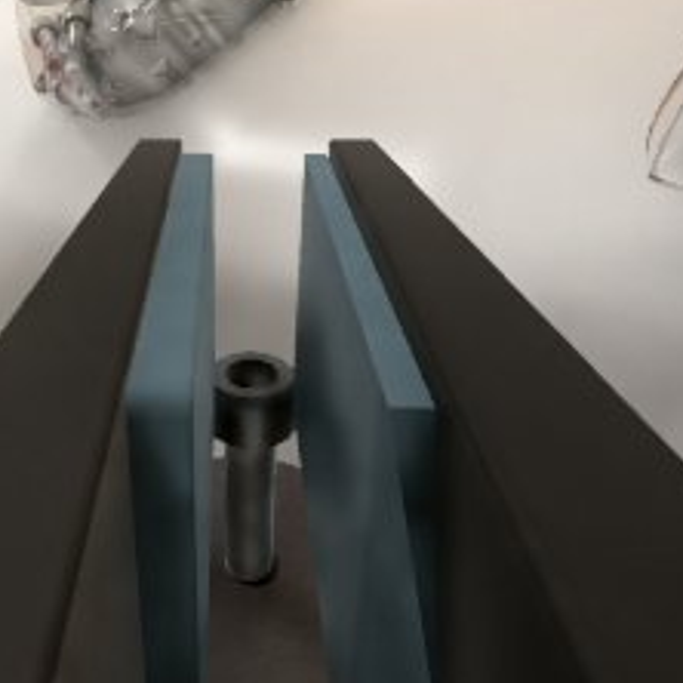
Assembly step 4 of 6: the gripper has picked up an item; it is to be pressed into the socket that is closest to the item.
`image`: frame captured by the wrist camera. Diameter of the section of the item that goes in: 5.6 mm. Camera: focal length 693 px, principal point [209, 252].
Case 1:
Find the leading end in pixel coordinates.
[248, 564]

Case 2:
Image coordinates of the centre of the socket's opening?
[252, 562]

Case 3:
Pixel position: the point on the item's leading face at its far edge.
[251, 545]

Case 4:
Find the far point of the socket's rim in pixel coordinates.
[256, 540]

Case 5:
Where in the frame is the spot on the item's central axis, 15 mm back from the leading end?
[250, 460]

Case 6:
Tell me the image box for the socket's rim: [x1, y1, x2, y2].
[227, 540, 278, 586]

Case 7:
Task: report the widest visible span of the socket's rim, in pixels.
53

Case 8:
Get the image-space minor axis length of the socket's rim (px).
45

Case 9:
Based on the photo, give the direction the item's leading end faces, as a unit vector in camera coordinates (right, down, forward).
[0.01, 0.92, 0.39]

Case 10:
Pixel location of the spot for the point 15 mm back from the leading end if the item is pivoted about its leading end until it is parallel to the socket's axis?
[261, 472]

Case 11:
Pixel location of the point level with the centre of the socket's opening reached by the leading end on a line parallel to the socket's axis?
[246, 578]

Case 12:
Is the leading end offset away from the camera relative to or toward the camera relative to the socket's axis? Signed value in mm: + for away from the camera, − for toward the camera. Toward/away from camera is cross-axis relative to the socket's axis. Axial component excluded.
-2.2

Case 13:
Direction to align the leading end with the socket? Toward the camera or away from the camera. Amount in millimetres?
2.2 mm away

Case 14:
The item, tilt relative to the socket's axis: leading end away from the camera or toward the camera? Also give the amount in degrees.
6.1° toward

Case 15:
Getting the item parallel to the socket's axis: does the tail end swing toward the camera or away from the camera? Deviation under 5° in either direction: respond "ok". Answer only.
toward

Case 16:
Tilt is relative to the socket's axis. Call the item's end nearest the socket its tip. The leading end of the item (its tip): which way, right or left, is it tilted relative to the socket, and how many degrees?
Right, 5.4°

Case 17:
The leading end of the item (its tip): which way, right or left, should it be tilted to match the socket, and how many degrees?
Left, 5.4°
